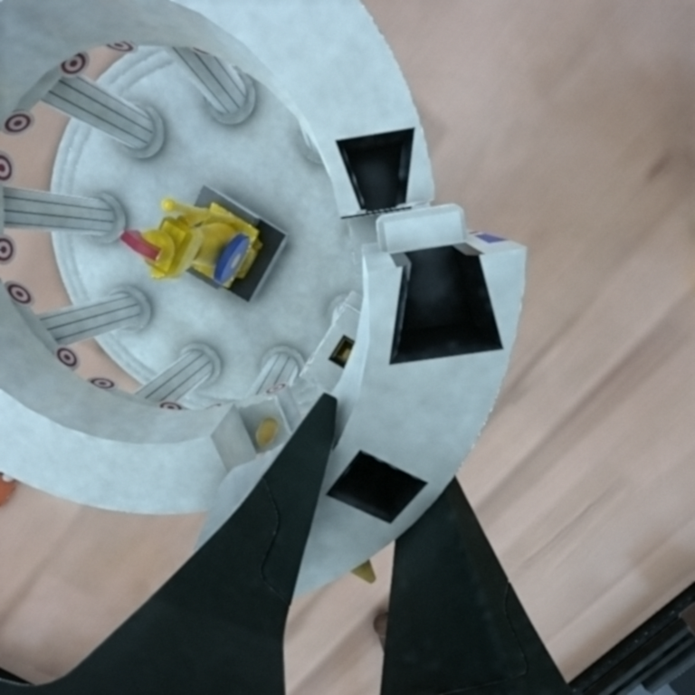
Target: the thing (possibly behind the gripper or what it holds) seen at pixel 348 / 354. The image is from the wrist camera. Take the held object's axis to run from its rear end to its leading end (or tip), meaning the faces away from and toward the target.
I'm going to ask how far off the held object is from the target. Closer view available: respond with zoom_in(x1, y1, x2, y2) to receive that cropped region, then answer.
zoom_in(150, 180, 580, 610)
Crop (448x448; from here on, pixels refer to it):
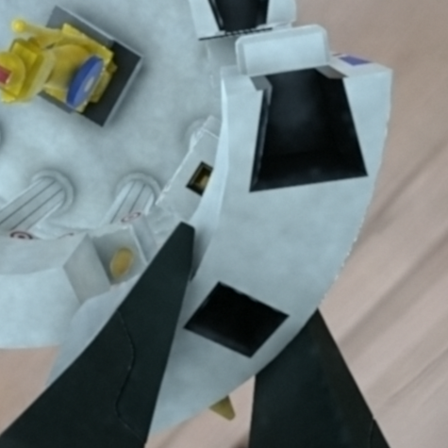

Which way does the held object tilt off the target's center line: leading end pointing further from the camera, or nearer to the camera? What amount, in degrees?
nearer, 10°

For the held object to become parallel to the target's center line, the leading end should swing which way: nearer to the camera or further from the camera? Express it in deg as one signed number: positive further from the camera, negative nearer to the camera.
10

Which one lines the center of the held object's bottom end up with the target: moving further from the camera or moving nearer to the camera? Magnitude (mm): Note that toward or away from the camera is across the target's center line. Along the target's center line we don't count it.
nearer, 2.0 mm

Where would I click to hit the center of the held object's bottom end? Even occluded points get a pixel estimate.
(206, 229)

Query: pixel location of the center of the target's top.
(206, 182)

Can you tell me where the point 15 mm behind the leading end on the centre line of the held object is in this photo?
(207, 263)

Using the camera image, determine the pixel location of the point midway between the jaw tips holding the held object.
(231, 264)

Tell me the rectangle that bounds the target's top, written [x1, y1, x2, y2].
[158, 129, 256, 231]

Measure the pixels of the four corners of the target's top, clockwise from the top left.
(203, 129), (256, 161), (209, 231), (158, 202)

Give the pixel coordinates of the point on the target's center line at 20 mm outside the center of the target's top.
(206, 198)

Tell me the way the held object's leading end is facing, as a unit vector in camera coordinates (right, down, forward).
[0.00, -0.42, 0.91]

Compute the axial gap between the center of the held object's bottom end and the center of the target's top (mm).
41.3 mm

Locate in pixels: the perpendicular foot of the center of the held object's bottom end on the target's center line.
(206, 223)

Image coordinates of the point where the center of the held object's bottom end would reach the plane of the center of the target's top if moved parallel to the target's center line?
(207, 187)

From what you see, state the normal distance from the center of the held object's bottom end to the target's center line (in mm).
2.0 mm
